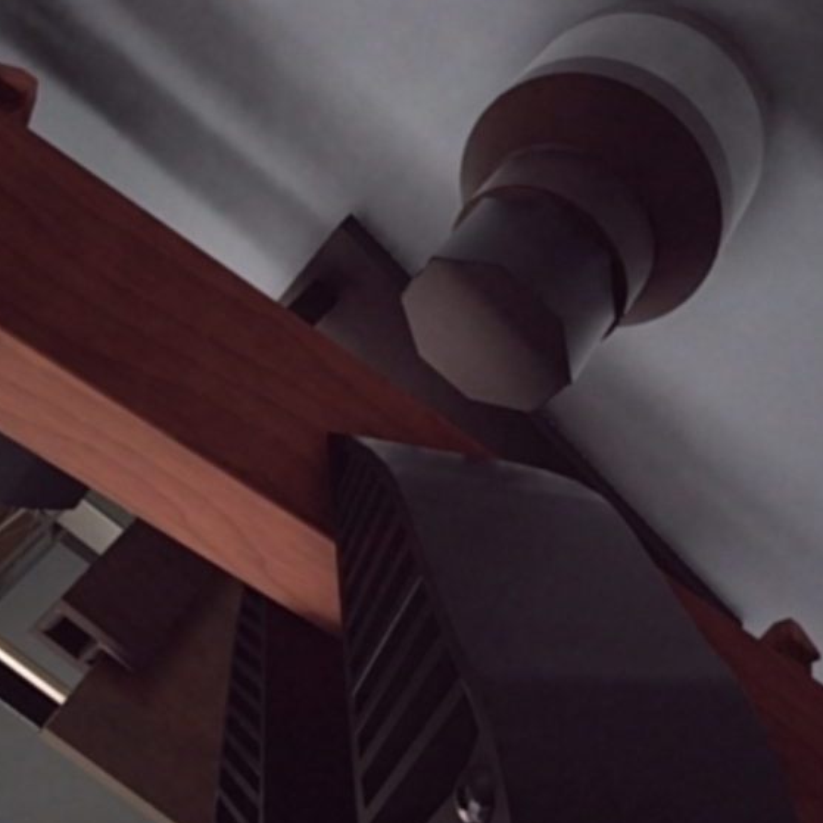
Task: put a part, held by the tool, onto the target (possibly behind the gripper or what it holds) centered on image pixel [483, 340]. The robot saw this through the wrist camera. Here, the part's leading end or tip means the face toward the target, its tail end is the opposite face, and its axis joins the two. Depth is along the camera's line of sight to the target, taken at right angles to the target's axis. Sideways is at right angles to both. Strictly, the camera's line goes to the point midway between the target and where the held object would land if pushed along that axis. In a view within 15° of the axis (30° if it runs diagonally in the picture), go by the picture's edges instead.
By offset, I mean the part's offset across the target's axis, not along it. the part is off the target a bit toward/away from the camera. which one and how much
toward, 2 mm
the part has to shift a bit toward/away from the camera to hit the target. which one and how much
away, 2 mm
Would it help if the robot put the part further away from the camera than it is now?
Yes
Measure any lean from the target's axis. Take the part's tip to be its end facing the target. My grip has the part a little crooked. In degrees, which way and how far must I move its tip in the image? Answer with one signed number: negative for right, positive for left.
-8°
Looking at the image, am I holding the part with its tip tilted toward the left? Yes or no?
Yes
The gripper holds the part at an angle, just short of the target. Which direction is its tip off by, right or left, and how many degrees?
Left, 8 degrees
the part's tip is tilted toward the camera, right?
no
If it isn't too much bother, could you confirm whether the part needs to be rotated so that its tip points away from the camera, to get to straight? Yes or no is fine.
No
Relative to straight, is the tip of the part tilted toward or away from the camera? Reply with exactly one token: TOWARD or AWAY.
AWAY
